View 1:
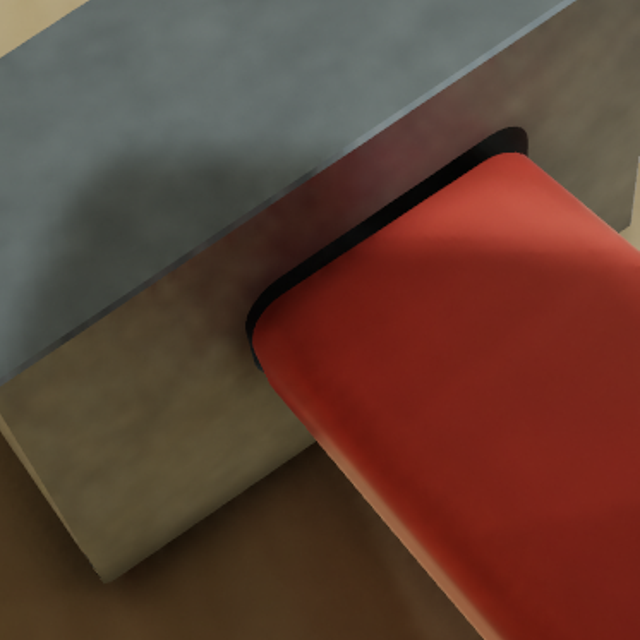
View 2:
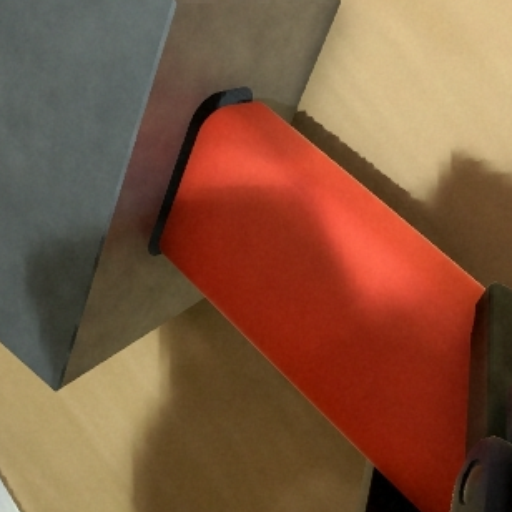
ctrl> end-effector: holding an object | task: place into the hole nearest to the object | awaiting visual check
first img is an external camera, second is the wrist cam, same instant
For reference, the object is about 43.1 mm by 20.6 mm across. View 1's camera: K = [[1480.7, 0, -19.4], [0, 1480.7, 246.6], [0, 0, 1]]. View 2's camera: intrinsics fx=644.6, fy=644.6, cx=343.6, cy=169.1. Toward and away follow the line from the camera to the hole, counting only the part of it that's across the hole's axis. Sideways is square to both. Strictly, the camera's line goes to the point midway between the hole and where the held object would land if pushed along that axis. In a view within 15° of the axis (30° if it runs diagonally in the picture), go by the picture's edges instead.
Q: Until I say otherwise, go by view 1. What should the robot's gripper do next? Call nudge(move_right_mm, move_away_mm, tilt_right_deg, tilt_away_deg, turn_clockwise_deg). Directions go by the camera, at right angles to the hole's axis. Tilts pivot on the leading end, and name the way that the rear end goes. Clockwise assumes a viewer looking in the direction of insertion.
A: nudge(1.3, -1.4, 0, 9, 3)
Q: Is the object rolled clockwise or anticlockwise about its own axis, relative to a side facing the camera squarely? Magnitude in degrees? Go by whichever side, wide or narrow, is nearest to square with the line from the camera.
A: clockwise, 16°
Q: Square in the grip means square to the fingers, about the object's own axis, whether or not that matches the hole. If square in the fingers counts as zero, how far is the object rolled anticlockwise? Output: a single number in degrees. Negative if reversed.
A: 1
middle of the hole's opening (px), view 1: (390, 253)
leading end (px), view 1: (396, 274)
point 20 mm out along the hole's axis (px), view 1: (494, 358)
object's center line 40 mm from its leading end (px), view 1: (609, 487)
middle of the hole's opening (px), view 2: (200, 173)
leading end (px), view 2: (211, 179)
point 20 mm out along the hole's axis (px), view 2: (267, 219)
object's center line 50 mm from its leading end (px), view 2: (367, 322)
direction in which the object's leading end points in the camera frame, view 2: [-0.72, -0.58, 0.38]
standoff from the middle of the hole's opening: 2 mm
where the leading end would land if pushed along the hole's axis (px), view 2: (204, 174)
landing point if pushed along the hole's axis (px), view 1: (386, 263)
